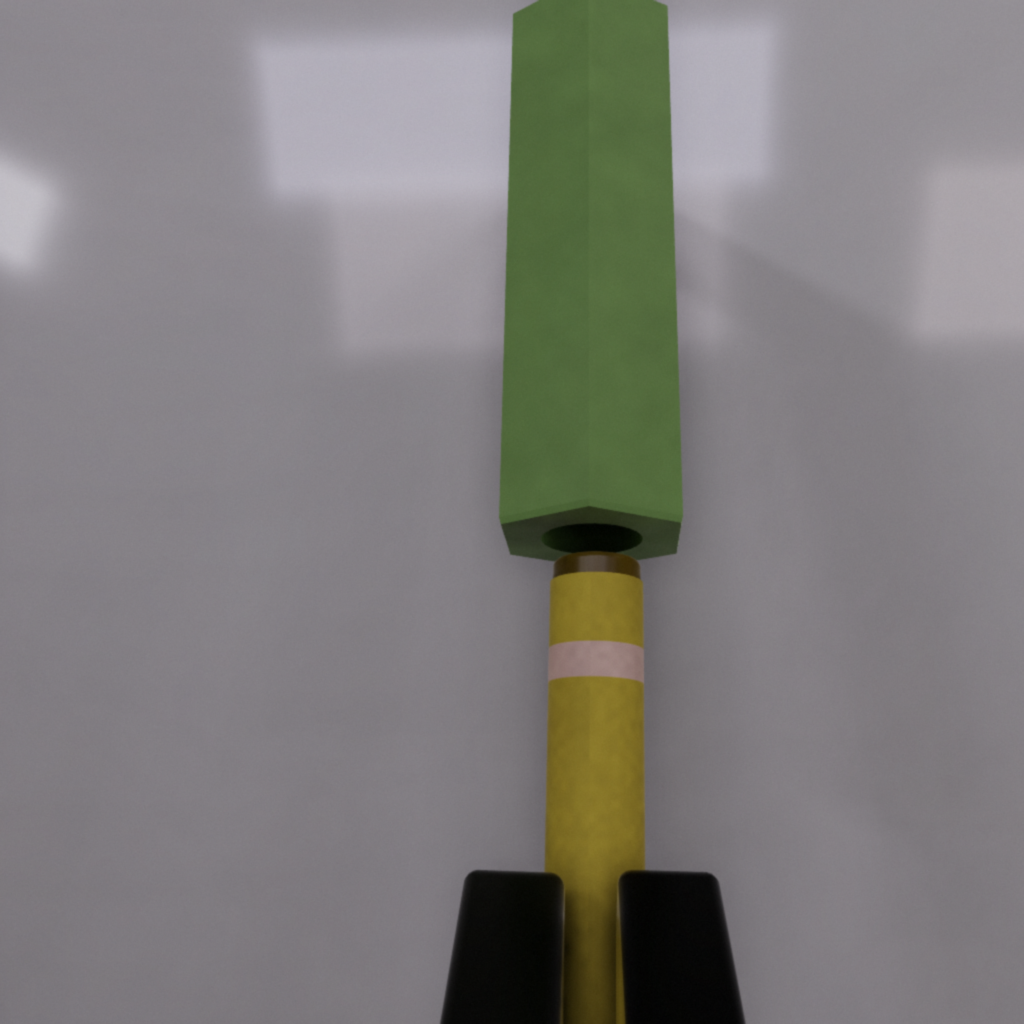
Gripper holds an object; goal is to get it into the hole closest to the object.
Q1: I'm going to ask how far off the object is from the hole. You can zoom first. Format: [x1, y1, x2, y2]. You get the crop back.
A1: [290, 400, 790, 900]
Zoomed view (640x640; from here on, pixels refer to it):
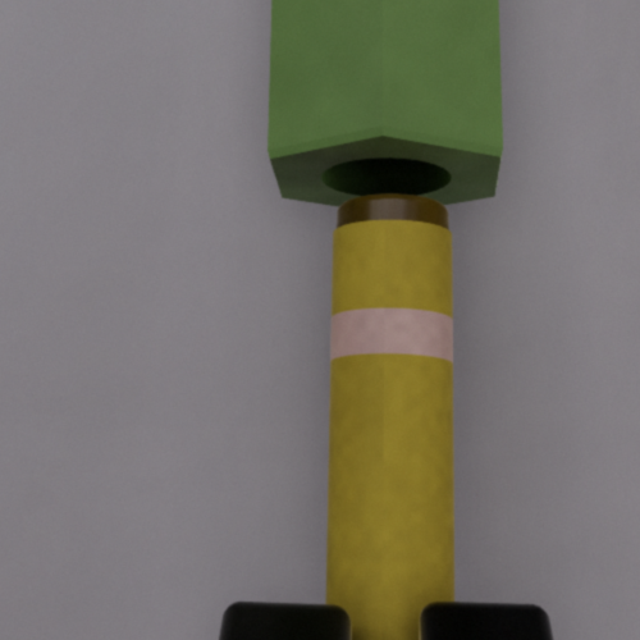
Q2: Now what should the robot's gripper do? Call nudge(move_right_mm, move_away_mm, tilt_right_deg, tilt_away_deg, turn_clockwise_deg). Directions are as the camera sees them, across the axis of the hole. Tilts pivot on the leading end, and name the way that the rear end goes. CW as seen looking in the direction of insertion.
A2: nudge(-0.4, 2.2, 1, -1, 0)
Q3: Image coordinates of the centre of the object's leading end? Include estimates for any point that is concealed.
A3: (392, 206)
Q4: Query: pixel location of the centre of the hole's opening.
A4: (386, 178)
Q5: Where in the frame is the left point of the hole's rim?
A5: (321, 178)
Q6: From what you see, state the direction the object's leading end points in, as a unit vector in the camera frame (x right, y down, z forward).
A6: [0.03, -0.95, 0.31]
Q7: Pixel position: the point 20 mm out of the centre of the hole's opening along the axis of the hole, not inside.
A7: (386, 475)
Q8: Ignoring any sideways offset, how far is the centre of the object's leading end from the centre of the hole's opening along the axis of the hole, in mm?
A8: 3 mm
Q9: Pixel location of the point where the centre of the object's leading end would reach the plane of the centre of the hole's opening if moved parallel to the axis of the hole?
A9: (392, 168)
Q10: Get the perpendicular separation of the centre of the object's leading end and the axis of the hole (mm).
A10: 2 mm
